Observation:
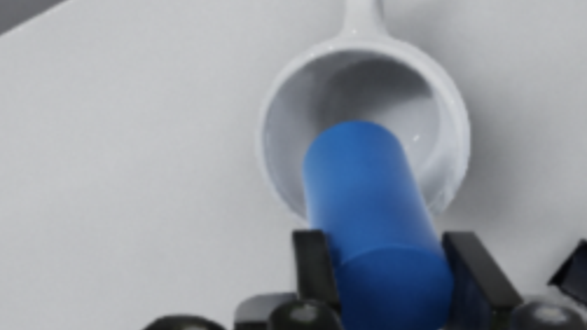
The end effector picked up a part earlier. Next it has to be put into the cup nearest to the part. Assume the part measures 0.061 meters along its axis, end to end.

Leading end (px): (353, 167)
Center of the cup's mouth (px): (356, 149)
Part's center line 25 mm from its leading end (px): (365, 214)
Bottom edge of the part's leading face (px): (350, 212)
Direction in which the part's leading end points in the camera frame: [-0.01, -0.52, 0.85]
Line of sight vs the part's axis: 29°
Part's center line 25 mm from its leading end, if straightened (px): (336, 194)
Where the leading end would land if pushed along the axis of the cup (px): (360, 158)
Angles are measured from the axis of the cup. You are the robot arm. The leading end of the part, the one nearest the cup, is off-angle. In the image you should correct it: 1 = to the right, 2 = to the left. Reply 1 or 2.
1
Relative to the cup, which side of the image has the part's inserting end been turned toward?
Left
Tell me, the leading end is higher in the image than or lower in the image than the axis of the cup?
Lower
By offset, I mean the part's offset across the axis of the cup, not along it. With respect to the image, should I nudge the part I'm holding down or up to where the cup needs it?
up
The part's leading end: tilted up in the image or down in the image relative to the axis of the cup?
Up
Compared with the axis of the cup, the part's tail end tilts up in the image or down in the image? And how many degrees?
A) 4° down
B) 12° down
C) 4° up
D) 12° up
B
